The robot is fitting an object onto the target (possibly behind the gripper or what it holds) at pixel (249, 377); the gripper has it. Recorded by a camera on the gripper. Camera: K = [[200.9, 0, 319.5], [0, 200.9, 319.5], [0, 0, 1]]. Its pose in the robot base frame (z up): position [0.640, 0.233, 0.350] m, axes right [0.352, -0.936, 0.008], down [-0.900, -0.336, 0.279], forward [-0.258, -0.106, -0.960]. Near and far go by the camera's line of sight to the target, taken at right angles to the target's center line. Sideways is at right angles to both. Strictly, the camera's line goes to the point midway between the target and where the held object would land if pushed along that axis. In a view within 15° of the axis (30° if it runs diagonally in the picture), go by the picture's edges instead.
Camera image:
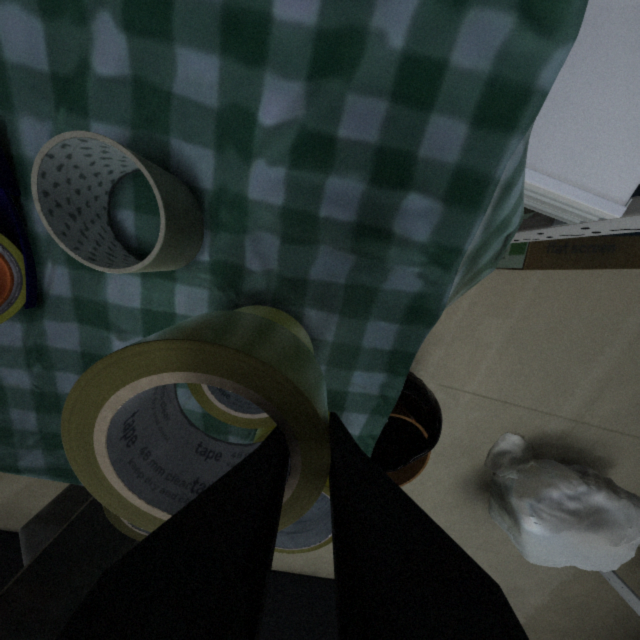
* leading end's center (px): (239, 395)
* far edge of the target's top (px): (222, 422)
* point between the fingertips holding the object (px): (310, 423)
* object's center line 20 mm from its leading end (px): (225, 419)
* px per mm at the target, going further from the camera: 1.0
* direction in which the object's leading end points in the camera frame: [-0.01, -0.28, 0.96]
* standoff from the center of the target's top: 45 mm
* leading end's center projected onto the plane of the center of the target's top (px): (259, 361)
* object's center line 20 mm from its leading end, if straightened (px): (224, 419)
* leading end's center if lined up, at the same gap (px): (226, 416)

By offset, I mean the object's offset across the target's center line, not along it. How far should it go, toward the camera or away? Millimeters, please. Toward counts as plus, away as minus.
-19 mm

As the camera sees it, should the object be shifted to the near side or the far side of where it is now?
the far side

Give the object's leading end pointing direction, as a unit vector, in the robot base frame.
[0.00, 0.01, -1.00]

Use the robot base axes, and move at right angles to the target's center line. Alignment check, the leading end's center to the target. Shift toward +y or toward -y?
+y

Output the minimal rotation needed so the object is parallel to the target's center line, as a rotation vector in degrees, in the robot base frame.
[0, 0, 0]

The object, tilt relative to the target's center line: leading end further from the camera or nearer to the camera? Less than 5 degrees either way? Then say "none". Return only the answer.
none
